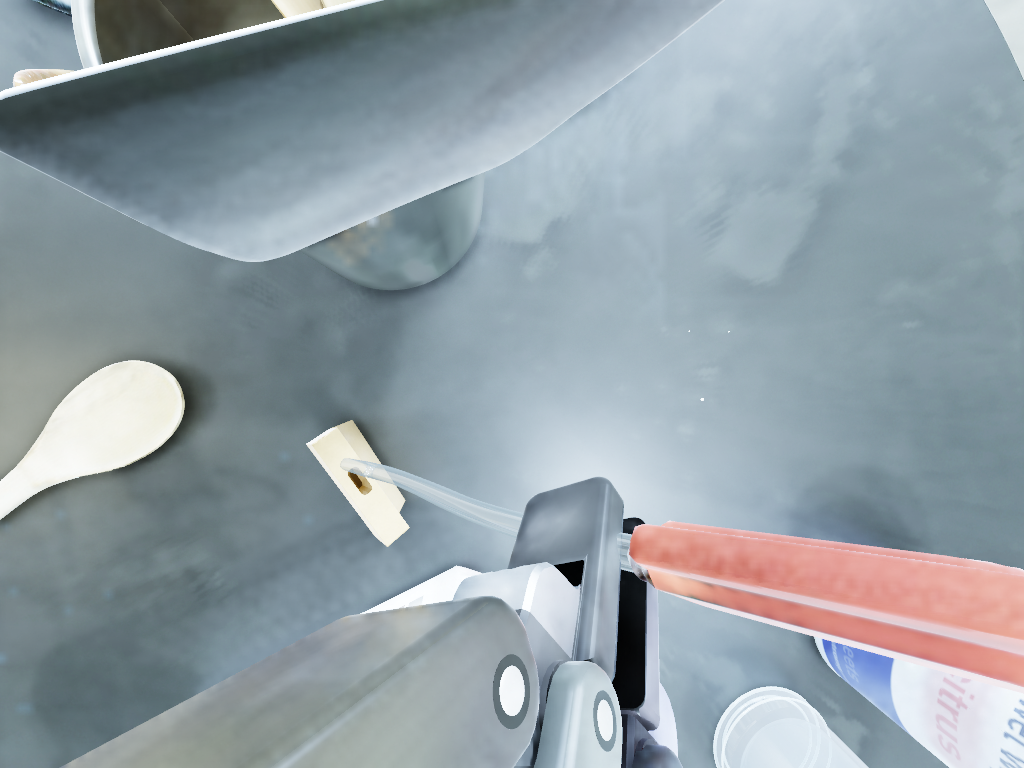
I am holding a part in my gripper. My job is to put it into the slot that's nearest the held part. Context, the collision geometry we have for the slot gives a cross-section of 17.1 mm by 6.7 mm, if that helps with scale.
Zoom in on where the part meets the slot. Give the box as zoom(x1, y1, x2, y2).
zoom(290, 400, 400, 510)
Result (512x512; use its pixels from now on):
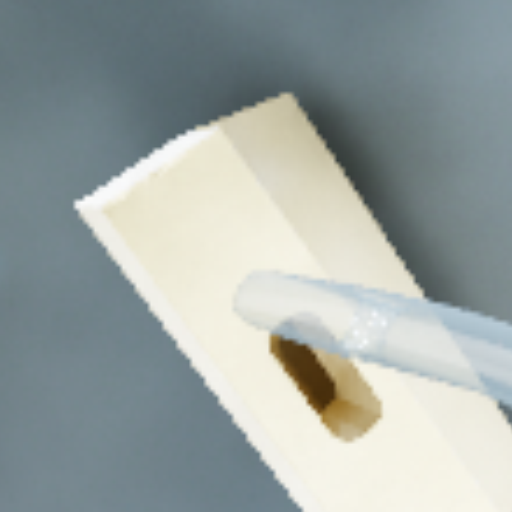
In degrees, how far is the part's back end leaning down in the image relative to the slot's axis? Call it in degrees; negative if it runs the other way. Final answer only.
1
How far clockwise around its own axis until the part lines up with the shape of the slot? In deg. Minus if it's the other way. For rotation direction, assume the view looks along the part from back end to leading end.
33
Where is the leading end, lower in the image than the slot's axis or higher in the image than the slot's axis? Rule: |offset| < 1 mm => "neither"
higher
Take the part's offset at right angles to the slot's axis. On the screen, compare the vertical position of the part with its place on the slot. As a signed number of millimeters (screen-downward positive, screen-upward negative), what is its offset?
-9 mm
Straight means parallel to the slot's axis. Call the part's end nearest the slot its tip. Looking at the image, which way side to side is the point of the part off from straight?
Left
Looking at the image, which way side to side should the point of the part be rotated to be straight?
Right
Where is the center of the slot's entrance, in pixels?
[326, 376]
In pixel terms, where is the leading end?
[300, 312]
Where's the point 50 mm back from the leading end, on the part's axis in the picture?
[486, 352]
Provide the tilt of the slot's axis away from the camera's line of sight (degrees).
12°
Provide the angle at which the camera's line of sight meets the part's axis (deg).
19°
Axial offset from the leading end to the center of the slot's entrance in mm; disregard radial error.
Hard to tell when looking along the axis: probably 0 to 24 mm. A look from the side would settle it.
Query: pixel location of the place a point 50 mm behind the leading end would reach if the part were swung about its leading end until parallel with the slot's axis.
[406, 343]
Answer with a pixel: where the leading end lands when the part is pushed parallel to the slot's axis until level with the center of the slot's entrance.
[268, 303]
